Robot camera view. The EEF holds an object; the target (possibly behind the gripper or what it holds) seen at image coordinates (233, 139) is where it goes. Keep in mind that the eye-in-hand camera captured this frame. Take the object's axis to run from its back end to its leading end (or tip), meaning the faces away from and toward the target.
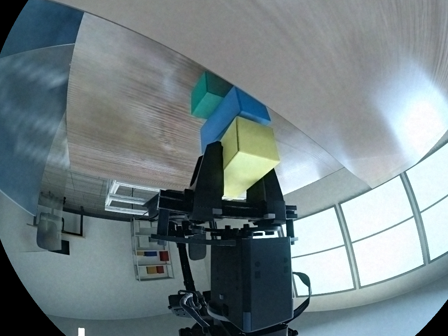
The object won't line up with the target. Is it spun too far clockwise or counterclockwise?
It's spun 8° too far counterclockwise.
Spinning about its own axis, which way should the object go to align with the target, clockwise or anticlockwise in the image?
It should go clockwise.
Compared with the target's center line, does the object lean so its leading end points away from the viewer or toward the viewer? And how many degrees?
Away, 8°
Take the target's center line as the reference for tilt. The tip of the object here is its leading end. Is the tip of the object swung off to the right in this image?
Yes.
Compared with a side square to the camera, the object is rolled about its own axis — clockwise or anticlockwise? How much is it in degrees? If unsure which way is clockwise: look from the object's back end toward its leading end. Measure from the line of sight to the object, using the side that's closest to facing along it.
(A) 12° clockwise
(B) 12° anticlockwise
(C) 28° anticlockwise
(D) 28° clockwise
D
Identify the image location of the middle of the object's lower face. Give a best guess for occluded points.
[235, 147]
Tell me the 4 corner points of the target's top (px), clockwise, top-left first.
[241, 110], [272, 121], [228, 159], [200, 155]
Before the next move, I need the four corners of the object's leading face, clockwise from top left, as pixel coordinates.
[236, 114], [273, 127], [234, 170], [205, 163]
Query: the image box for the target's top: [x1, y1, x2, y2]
[200, 110, 272, 159]
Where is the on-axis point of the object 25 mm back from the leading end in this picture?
[236, 176]
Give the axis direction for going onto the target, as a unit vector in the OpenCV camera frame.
[-0.19, -0.85, 0.50]
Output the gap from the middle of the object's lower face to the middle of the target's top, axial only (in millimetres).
7.7 mm
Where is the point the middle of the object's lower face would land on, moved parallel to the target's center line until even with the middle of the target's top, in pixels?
[233, 139]
